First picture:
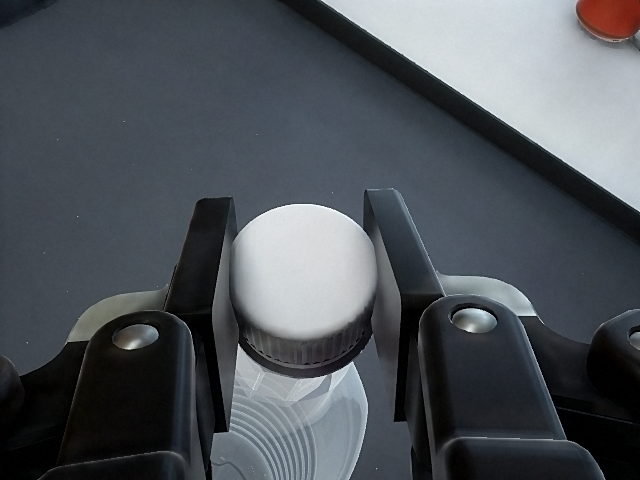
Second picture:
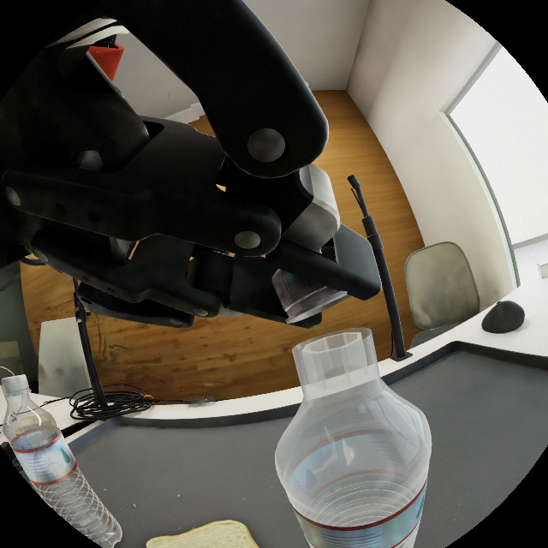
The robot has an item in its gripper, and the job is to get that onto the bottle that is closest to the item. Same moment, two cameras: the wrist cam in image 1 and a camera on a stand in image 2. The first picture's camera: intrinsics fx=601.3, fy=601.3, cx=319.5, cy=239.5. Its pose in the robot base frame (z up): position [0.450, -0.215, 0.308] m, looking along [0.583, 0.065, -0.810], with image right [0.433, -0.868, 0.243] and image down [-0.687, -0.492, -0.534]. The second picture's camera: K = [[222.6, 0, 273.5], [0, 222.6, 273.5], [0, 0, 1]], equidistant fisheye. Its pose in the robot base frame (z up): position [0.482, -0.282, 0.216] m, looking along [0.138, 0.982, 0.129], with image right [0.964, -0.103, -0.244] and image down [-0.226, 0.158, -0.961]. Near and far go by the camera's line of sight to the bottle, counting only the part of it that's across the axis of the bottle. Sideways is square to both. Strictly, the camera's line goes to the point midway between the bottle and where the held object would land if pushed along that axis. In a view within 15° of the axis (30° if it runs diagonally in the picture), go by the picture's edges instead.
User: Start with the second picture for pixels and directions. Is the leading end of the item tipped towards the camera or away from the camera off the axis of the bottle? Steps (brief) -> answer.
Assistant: If it were straight, the item would be seen about 86° from end-on
It's seen about 94° from end-on
Its back end leans 94 - 86 = 8° away from the camera, so its leading end points towards the camera
Final answer: towards
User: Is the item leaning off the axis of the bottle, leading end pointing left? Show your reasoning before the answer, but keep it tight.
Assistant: Leading end at (325, 307)
10 mm back along its center line: (312, 281)
If it were straight, that would be at (317, 278)
The difference has a component of 5.6 px left
At about 2.96 px/mm, that's 5.6 / 2.96 = 1.9 mm
Its back end leans asin(1.9 / 10) = 11° that way, so its leading end points right
Final answer: no
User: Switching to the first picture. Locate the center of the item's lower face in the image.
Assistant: (303, 307)
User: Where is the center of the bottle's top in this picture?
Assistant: (288, 335)
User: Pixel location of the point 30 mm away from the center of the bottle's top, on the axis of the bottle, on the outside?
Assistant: (326, 259)
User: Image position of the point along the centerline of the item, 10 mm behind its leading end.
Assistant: (302, 283)
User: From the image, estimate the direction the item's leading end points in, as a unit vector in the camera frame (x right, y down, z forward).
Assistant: [-0.01, 0.52, 0.86]
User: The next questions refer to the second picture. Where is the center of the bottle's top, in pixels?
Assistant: (332, 341)
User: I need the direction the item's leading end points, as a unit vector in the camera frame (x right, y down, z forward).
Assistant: [0.39, 0.87, -0.29]
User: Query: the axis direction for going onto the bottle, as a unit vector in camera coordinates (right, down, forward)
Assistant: [0.24, 0.96, -0.13]
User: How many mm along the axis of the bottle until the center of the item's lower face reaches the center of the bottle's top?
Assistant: 11.8 mm
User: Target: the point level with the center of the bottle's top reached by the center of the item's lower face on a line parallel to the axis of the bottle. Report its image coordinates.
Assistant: (333, 341)
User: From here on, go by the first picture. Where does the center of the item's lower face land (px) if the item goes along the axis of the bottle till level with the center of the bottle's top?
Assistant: (290, 333)
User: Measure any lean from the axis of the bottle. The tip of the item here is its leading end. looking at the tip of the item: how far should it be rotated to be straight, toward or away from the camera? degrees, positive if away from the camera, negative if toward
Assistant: -7°
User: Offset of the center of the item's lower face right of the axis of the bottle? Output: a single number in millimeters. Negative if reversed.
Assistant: 0.1
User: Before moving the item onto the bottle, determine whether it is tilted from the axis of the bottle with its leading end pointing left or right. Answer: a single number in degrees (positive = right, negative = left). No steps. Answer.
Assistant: 11
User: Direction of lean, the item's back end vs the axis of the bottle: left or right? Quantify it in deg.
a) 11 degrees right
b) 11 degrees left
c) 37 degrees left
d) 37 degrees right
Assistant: b
